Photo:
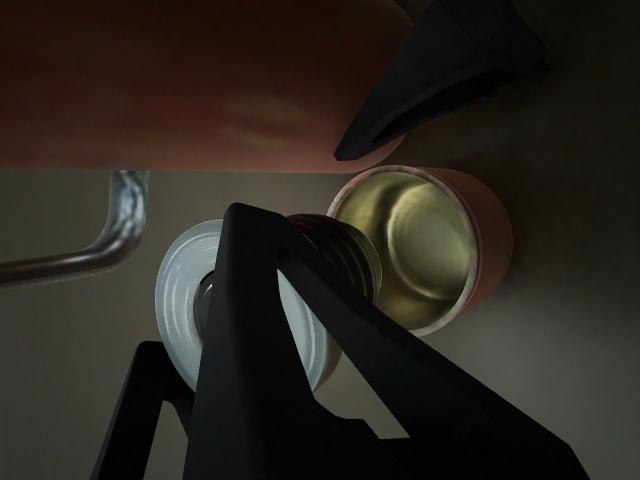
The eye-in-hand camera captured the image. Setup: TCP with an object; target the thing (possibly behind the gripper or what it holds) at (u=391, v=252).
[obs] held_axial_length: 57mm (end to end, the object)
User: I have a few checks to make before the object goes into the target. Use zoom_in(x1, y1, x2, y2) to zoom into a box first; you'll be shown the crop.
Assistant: zoom_in(190, 20, 570, 400)
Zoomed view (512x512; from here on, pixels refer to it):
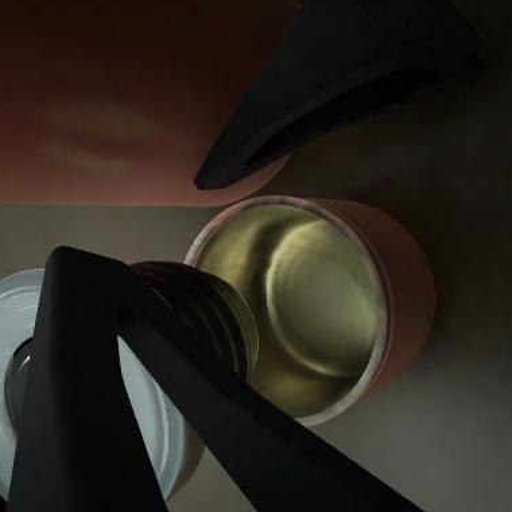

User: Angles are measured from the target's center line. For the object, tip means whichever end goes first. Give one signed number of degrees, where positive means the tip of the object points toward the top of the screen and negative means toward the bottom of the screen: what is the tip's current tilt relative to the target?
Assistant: 7

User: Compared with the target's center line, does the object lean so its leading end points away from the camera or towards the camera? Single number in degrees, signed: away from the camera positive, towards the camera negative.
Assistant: 4

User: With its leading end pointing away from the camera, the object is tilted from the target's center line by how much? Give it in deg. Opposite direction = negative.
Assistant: 4

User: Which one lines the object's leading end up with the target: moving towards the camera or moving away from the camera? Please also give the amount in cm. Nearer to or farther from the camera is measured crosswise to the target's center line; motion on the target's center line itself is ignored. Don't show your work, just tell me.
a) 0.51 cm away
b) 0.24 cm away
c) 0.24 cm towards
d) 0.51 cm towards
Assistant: d

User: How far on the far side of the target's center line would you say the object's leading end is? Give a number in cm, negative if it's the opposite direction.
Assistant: 0.51

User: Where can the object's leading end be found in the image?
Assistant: [199, 334]

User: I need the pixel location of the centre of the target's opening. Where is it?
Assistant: [271, 313]

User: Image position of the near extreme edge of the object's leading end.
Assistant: [256, 319]

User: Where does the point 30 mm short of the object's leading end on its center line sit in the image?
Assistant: [133, 368]

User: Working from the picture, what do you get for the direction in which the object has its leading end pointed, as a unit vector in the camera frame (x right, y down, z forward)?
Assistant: [0.49, -0.20, 0.85]

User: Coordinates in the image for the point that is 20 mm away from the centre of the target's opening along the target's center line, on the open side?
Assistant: [233, 323]

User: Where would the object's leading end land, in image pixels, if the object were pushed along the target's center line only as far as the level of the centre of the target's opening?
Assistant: [256, 319]
